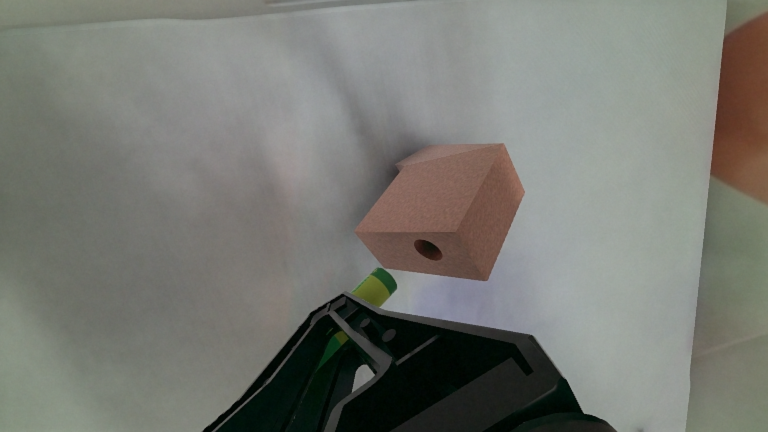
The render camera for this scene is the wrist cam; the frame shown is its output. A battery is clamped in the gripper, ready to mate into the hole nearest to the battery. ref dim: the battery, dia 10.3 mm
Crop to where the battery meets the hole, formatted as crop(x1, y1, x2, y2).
crop(350, 200, 480, 330)
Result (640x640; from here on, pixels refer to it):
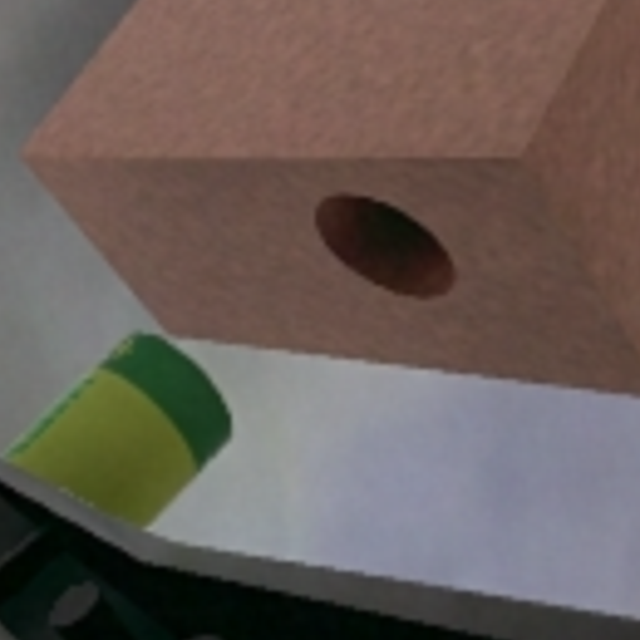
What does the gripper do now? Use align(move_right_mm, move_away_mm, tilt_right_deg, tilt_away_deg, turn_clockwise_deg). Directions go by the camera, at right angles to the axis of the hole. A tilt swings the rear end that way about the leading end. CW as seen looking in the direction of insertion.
align(7.0, -3.5, 11, 1, 0)
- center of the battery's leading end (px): (191, 373)
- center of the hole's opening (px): (383, 247)
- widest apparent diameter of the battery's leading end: 145 px
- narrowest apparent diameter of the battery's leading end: 53 px
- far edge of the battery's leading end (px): (179, 397)
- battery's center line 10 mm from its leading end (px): (94, 472)
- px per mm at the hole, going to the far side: 6.7
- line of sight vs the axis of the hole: 61°
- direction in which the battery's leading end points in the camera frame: [0.67, -0.57, 0.48]
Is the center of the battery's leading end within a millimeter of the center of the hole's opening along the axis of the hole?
no
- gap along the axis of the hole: 15 mm
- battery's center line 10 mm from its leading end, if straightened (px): (117, 491)
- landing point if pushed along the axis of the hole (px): (291, 217)
